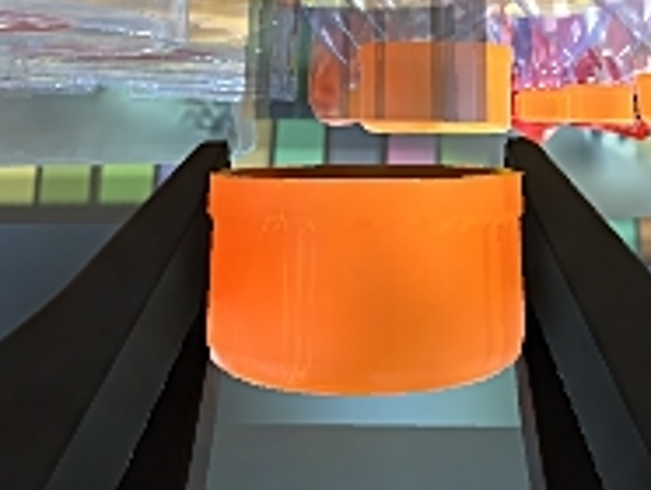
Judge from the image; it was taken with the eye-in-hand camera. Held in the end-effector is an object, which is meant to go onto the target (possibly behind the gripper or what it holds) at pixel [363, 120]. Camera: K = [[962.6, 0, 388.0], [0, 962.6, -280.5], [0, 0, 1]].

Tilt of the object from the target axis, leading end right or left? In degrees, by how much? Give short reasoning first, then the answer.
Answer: Leading end at (366, 171)
10 mm back along its center line: (366, 284)
If it were straight, that would be at (364, 284)
The difference has a component of 1.6 px right
At about 10.23 px/mm, that's 1.6 / 10.23 = 0.2 mm
Its rear end leans asin(0.2 / 10) = 1° that way, so its leading end points left
Final answer: left, 1°
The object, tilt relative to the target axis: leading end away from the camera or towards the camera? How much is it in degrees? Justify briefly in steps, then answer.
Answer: Leading end at (366, 171)
10 mm back along its center line: (366, 284)
If it were straight, that would be at (364, 284)
The difference has a component of 0.1 px away from the camera
At about 1.61 px/mm, that's 0.1 / 1.61 = 0.1 mm
Its rear end leans asin(0.1 / 10) = 1° that way, so its leading end points towards the camera
Final answer: towards, 1°
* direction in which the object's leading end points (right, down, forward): [0.00, -0.92, 0.38]
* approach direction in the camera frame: [0.01, -0.92, 0.38]
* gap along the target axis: 4.7 mm
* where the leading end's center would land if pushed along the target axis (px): (367, 121)
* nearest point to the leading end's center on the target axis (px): (362, 170)
